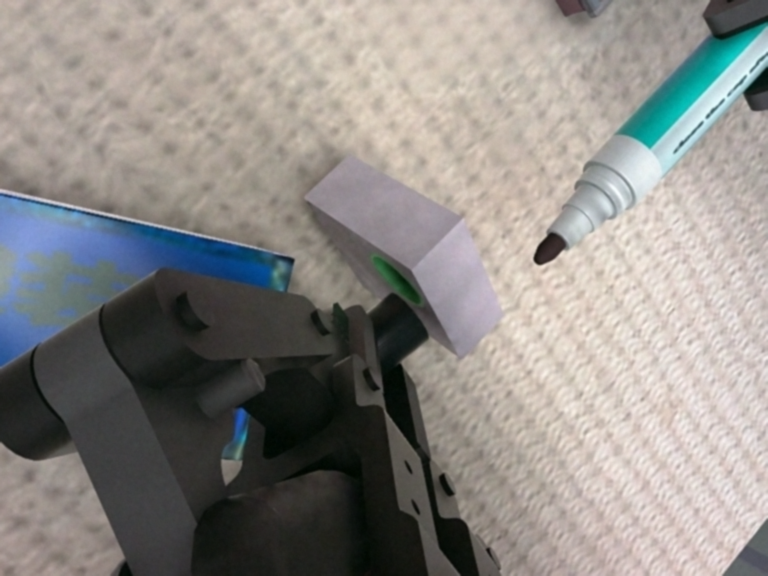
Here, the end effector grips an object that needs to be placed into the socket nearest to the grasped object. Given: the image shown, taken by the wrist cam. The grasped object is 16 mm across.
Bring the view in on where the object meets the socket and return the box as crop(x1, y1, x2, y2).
crop(330, 220, 500, 390)
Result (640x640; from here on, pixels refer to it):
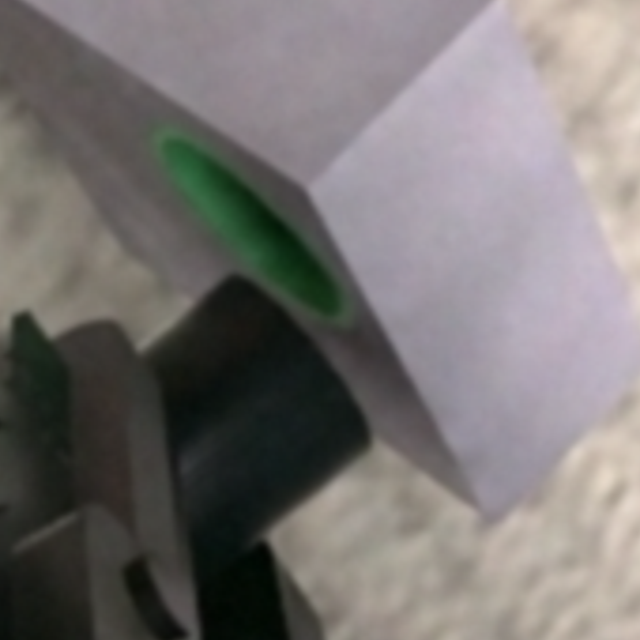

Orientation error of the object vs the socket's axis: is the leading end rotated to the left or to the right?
right

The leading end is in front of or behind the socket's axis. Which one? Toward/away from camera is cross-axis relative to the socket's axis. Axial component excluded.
behind

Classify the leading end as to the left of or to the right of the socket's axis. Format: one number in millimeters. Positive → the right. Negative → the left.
9

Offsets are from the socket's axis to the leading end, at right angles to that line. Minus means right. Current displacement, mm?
-9 mm
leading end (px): (303, 360)
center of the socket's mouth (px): (250, 227)
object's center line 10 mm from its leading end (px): (193, 448)
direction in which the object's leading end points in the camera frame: [0.77, -0.61, 0.18]
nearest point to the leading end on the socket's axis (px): (214, 264)
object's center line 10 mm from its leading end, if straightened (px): (204, 460)
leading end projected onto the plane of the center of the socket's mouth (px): (339, 323)
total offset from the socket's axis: 9 mm
